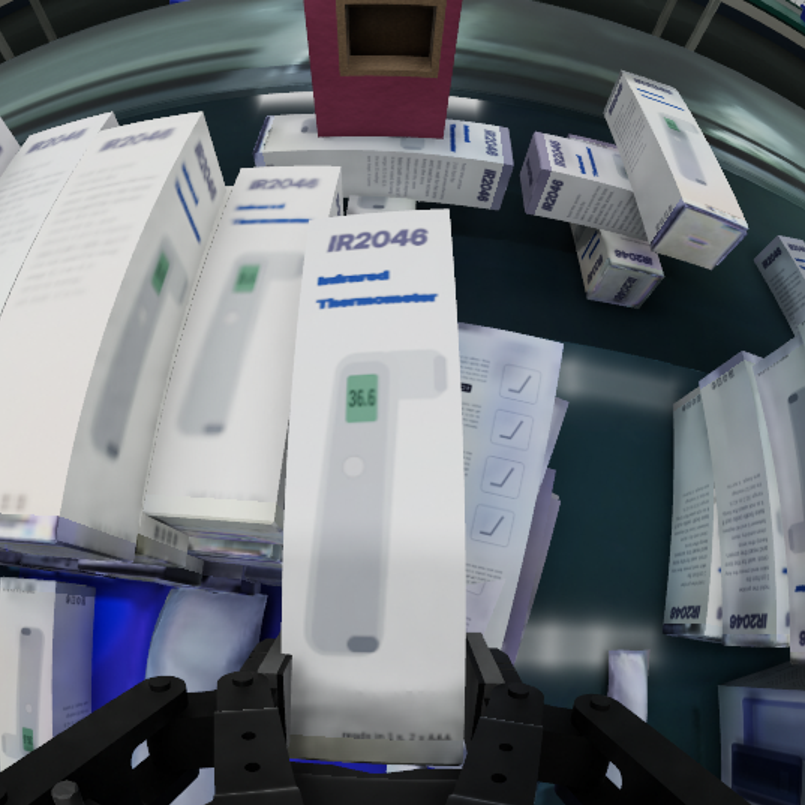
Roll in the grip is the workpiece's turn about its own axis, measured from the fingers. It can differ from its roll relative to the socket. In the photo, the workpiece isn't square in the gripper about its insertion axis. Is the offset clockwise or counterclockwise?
Counterclockwise

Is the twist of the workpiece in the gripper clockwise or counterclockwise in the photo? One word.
counterclockwise

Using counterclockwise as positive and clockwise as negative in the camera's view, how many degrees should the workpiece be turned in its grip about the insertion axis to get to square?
-7°

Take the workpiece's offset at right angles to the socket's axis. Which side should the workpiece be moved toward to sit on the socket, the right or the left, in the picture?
left

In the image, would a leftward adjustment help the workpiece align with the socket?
Yes

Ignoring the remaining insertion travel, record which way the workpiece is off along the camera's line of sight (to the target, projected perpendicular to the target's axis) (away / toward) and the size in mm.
Away, 15.8 mm

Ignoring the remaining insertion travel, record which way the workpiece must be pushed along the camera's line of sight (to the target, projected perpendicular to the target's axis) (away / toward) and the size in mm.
Toward, 15.8 mm

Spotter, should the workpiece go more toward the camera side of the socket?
Yes

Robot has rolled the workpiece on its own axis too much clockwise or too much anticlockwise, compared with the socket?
anticlockwise

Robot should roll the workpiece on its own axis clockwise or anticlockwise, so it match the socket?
clockwise
